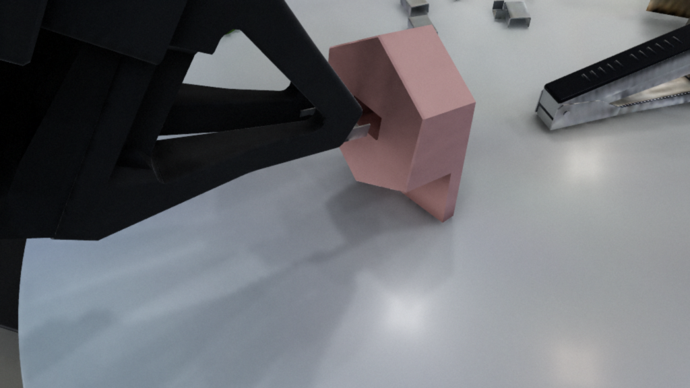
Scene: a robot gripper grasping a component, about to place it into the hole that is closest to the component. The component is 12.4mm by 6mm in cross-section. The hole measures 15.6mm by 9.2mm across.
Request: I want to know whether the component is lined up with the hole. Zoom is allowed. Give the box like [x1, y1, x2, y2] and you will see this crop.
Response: [310, 60, 410, 160]
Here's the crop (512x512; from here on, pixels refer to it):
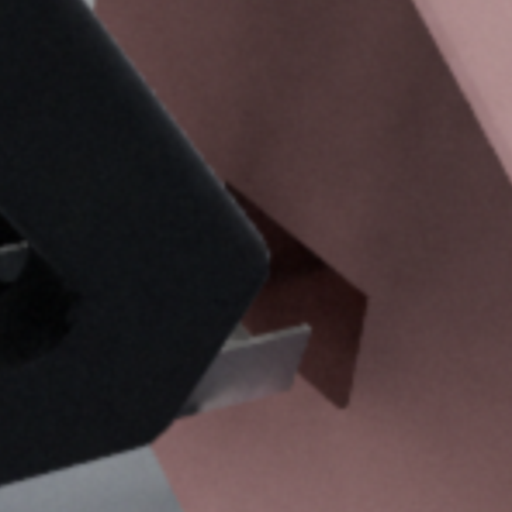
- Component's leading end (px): (251, 298)
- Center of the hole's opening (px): (284, 296)
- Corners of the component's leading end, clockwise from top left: (215, 201), (311, 329), (287, 396), (195, 268)
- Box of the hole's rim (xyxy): [209, 179, 368, 415]
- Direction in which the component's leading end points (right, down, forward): [0.85, -0.27, 0.45]
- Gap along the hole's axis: 2 mm
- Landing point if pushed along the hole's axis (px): (281, 289)
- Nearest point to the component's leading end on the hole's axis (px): (255, 305)
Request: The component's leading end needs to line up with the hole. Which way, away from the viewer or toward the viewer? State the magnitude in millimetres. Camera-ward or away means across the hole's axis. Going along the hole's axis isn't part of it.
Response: 0 mm
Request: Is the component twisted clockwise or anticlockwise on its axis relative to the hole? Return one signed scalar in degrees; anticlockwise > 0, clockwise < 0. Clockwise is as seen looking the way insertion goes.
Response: -11
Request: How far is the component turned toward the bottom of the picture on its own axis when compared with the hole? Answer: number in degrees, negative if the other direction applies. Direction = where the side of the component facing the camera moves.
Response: +11
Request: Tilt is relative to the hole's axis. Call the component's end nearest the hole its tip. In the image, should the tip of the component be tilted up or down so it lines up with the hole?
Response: up
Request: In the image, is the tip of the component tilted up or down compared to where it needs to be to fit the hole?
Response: down
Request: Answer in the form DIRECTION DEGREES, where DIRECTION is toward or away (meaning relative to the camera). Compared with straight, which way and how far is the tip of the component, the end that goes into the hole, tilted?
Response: toward 2
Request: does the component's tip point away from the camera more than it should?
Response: no
